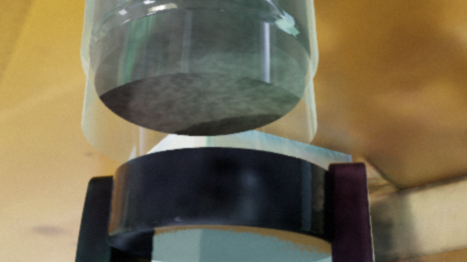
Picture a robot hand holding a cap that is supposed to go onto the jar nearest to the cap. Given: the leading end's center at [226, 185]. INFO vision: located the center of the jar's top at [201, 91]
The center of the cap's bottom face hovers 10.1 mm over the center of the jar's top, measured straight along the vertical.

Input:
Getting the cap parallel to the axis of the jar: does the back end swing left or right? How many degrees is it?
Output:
3° right
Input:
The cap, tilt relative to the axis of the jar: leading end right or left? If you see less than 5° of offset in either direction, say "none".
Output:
none
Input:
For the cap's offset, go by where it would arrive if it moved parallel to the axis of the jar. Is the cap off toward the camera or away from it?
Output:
away
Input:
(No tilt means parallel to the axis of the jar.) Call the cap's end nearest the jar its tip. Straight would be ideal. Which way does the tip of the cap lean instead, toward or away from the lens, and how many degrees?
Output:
Toward the lens, 4°
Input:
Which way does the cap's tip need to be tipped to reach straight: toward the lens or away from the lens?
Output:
Away from the lens, by 4°.
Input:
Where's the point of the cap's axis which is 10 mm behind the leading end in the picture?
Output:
[224, 234]
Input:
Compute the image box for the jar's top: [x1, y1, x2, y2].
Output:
[95, 28, 306, 135]
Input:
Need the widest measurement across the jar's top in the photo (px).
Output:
211
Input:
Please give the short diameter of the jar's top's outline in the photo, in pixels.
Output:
107
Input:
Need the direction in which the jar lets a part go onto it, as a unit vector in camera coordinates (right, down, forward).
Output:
[-0.04, -0.90, 0.44]
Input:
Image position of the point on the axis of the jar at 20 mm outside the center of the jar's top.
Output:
[201, 199]
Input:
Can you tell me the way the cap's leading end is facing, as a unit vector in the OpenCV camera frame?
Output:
[0.03, -0.92, 0.38]
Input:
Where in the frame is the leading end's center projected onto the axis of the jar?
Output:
[201, 143]
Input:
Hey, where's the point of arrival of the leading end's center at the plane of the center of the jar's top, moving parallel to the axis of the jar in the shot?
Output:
[225, 140]
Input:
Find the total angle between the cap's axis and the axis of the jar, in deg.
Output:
5
